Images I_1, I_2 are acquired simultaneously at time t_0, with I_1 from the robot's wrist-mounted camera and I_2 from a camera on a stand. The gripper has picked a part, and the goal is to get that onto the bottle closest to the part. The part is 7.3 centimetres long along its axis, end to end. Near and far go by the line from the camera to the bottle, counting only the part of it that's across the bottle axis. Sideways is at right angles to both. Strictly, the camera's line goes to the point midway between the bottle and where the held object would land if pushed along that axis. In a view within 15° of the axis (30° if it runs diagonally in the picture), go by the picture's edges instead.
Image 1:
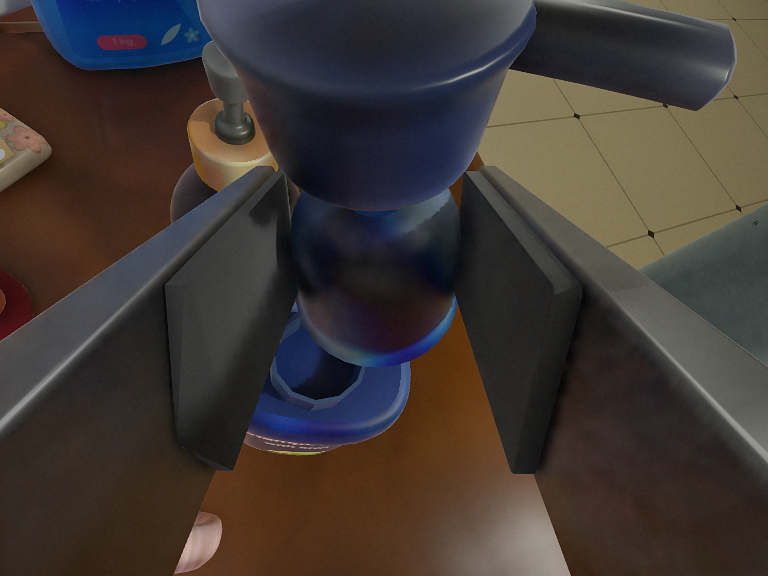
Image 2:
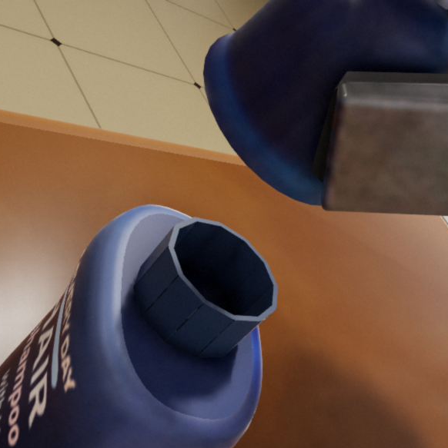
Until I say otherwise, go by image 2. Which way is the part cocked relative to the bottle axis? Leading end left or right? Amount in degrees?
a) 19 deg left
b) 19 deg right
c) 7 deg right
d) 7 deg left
d
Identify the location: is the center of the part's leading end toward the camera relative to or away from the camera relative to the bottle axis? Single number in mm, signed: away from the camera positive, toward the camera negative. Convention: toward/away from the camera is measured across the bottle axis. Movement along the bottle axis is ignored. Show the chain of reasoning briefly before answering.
Image 2: leading end at (289, 117), bottle at (226, 267)
Image 1: leading end at (377, 287), bottle at (320, 353)
Let g be the gap along the axis, d the offset away from image 2's camera, and s the offset to the right in image 2
s ≈ -12.0 mm
In image 2 it looks 32.3 mm out along the axis: 0.82 g + 0.58 d + 0.03 s = 32.3
In image 1 it looks 4.7 mm across the axis (right is positive): 0.98 d - 0.19 s = 4.7
Solving: g = 38.1 mm, d = 2.5 mm
Answer: +2.5
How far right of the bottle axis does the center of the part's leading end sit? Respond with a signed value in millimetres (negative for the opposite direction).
-12.0
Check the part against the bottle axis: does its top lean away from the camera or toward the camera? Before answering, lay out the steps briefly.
If it were straight, the part would be seen about 69° from end-on
It's seen about 56° from end-on
Its top leans 69 - 56 = 13° toward the camera, so its leading end points away from the camera
Answer: toward
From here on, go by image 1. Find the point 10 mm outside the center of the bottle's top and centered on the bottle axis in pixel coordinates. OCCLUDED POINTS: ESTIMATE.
(325, 345)
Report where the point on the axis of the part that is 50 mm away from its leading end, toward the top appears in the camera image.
(374, 141)
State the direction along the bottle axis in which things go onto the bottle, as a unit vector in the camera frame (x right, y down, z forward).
[-0.27, 0.39, 0.88]
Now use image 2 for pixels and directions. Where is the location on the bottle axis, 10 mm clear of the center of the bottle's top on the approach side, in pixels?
(250, 242)
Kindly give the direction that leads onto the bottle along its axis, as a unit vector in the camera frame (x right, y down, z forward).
[-0.65, 0.57, 0.51]
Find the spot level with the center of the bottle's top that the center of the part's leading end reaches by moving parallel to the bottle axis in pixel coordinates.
(193, 230)
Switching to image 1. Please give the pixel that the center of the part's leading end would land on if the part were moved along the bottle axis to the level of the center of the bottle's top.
(348, 331)
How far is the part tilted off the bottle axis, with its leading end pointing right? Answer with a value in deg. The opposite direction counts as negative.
+14
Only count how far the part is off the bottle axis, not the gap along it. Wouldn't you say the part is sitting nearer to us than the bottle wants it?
No
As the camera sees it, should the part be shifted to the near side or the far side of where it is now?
the near side
